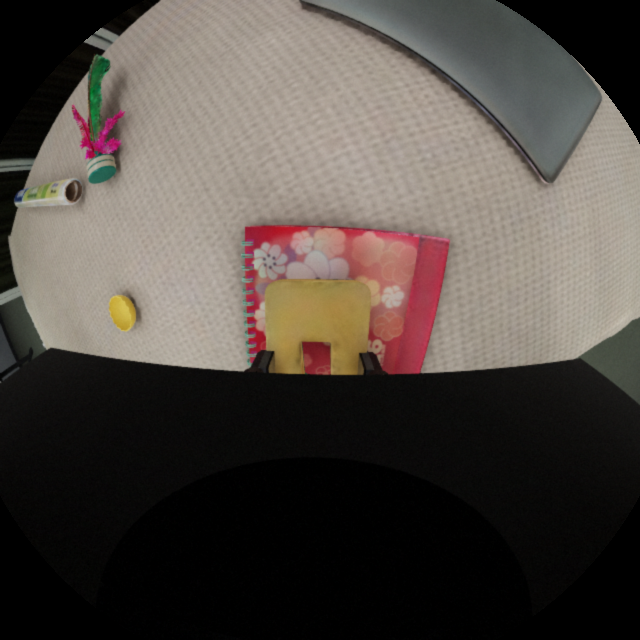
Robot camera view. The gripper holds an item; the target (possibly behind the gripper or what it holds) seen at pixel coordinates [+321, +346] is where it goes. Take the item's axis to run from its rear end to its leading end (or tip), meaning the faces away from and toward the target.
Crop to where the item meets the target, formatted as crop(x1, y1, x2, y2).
crop(190, 110, 580, 500)
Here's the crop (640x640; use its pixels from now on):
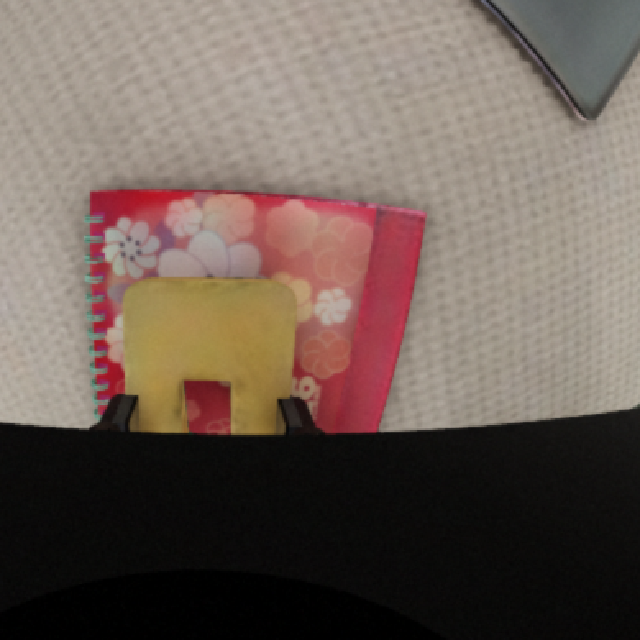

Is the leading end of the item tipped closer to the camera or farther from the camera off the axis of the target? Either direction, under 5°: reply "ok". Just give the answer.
farther

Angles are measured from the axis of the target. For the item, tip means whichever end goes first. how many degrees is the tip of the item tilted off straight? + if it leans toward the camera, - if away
-12°

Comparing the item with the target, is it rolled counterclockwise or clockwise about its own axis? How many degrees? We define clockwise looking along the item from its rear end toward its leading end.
3° counterclockwise

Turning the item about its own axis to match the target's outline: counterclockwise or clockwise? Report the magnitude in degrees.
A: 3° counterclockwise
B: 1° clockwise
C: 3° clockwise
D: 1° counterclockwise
C

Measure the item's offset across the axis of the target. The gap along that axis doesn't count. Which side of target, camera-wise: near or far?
Near.

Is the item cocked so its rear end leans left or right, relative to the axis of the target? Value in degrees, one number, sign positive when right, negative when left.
5
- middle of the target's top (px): (215, 387)
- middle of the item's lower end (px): (208, 393)
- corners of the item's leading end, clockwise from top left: (134, 276), (286, 279), (273, 490), (142, 488)
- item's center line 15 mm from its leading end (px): (208, 404)
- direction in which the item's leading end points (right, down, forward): [0.00, -0.21, 0.98]
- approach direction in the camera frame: [0.14, -0.37, 0.92]
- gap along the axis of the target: 26 mm
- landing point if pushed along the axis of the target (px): (216, 370)
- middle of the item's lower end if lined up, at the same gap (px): (208, 411)
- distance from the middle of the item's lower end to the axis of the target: 11 mm
